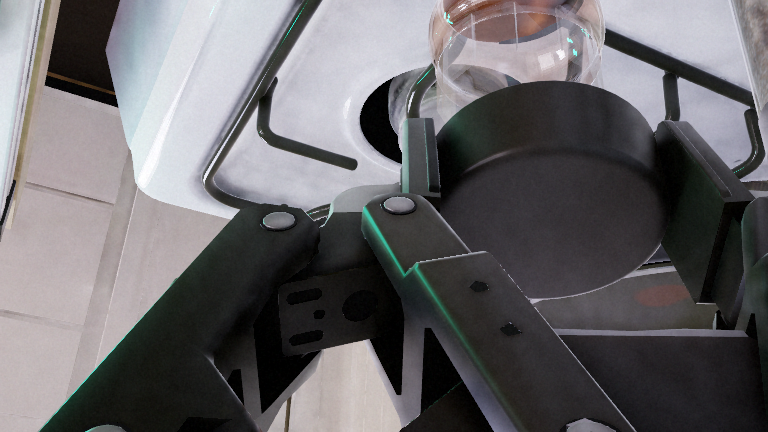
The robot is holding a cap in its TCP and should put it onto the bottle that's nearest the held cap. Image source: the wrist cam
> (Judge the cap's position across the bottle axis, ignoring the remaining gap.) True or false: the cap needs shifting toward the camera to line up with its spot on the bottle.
False

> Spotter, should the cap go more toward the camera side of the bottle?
No

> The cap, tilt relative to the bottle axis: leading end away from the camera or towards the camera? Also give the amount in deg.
away, 11°

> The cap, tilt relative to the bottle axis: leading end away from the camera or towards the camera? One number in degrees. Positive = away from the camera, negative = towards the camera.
11

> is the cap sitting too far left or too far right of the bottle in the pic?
too far right
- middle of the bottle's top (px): (519, 103)
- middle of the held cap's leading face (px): (539, 167)
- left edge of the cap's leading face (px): (427, 178)
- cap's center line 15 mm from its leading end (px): (545, 219)
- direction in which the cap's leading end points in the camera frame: [0.05, -0.75, 0.66]

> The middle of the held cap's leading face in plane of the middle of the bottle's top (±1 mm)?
no
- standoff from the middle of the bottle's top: 34 mm
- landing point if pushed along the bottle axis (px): (529, 50)
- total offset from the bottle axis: 21 mm
